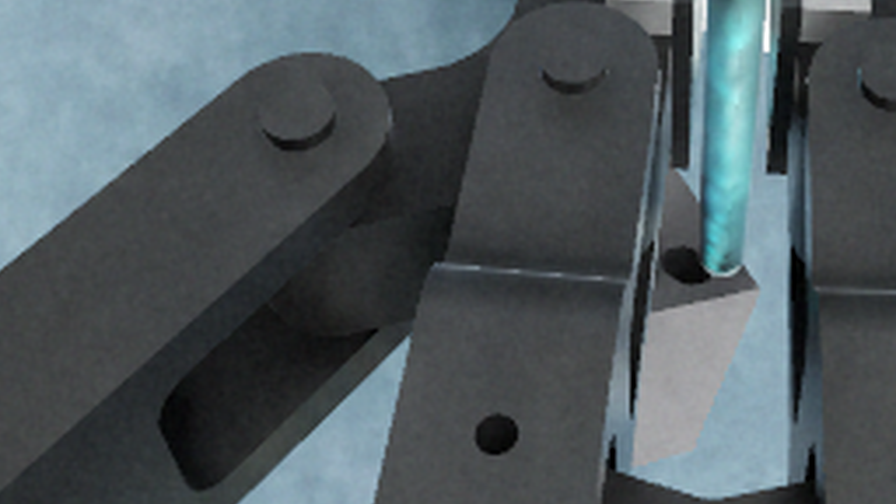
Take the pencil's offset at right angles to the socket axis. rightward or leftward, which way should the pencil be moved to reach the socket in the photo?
leftward
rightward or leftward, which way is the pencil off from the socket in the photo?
rightward
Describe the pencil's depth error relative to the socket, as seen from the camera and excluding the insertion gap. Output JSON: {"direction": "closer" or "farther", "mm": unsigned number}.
{"direction": "farther", "mm": 2}
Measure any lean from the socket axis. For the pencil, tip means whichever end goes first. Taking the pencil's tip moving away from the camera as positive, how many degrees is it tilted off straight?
27°
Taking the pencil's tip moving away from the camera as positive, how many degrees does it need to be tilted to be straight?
-27°
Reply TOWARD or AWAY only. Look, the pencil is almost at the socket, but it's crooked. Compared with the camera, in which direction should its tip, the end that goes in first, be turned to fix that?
TOWARD
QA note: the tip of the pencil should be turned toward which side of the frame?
Left
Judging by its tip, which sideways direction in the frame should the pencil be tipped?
Left
